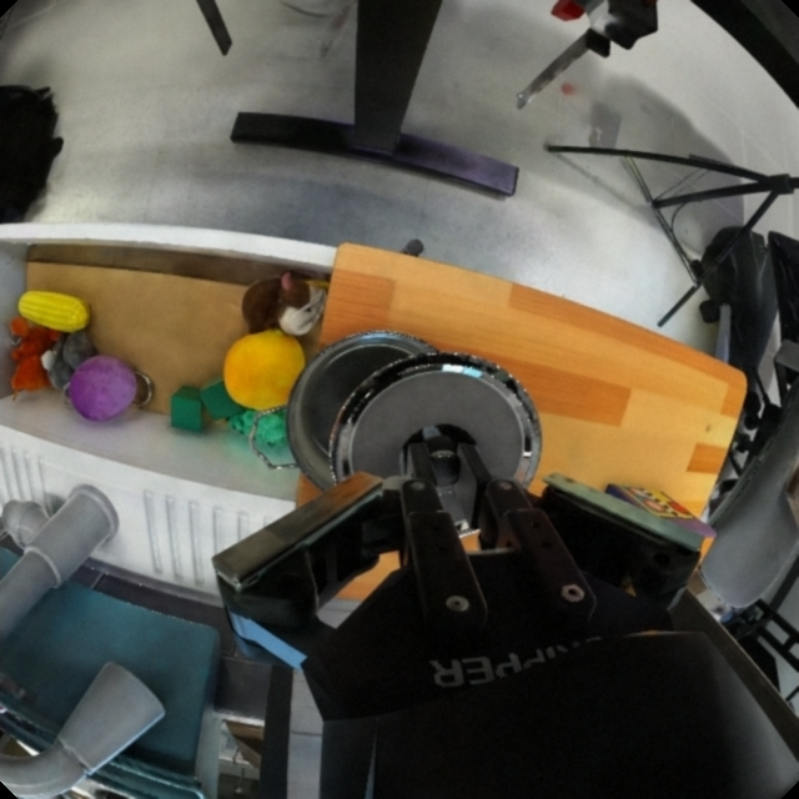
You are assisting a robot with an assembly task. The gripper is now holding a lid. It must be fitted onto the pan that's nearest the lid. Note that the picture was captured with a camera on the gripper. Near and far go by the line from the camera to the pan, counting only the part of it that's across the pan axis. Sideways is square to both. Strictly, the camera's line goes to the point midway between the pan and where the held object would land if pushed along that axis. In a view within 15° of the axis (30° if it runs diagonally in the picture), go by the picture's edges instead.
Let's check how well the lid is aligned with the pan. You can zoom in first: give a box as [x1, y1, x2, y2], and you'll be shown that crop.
[240, 180, 650, 590]
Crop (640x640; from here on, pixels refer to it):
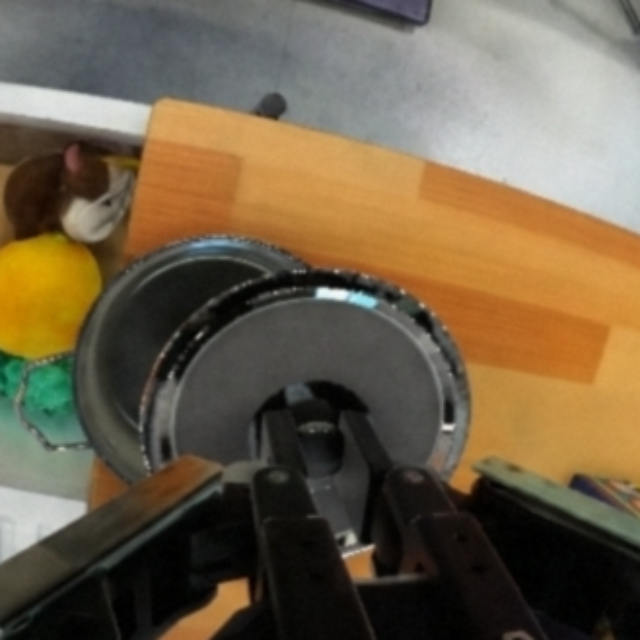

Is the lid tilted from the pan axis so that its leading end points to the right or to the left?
Right

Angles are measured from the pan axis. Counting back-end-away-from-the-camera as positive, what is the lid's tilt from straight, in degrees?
3 degrees

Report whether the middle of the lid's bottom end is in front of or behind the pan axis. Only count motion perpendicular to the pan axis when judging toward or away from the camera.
Behind

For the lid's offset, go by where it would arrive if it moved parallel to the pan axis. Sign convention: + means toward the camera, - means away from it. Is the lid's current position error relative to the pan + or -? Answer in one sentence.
The error is -.

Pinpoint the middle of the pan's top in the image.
[219, 385]

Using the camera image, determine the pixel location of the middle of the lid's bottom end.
[310, 432]

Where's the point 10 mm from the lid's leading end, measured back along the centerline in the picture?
[315, 449]

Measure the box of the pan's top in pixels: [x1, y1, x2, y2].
[69, 235, 362, 513]

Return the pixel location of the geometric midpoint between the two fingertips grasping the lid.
[312, 438]

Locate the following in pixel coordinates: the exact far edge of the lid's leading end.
[353, 550]

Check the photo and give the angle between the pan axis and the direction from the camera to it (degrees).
20°

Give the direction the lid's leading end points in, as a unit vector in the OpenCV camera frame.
[-0.05, -0.34, 0.94]

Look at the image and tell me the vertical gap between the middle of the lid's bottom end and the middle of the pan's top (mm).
31 mm

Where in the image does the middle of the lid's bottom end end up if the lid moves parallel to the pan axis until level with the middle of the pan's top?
[290, 395]

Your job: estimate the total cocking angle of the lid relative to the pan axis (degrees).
6°
